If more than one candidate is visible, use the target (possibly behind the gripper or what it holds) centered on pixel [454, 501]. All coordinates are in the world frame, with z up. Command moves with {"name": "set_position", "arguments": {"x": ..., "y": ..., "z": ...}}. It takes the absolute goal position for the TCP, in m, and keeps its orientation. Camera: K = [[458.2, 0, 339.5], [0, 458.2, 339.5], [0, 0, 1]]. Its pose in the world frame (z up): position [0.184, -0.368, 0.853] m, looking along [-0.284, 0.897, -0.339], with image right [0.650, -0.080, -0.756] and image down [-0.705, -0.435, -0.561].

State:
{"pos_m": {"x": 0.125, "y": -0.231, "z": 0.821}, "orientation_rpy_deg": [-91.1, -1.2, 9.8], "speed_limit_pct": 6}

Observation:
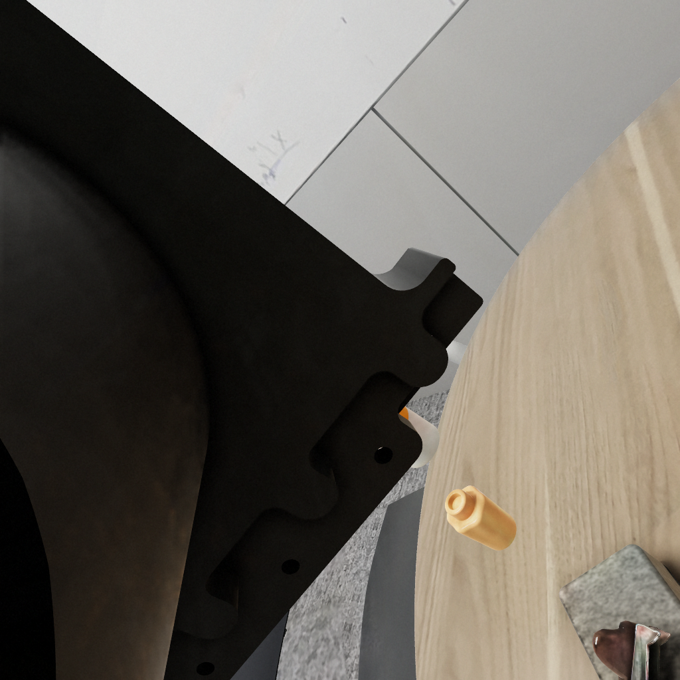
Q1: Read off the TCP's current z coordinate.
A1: 0.821

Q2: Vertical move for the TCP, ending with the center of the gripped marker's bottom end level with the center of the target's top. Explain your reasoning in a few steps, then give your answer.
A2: Now at {"x": 0.125, "y": -0.231, "z": 0.821}
Move by {"x": 0.000, "y": 0.000, "z": -0.030}
x: 0.125 + 0.000 = 0.125
y: -0.231 + 0.000 = -0.231
z: 0.821 - 0.030 = 0.791
Answer: {"name": "set_position", "arguments": {"x": 0.125, "y": -0.231, "z": 0.791}}
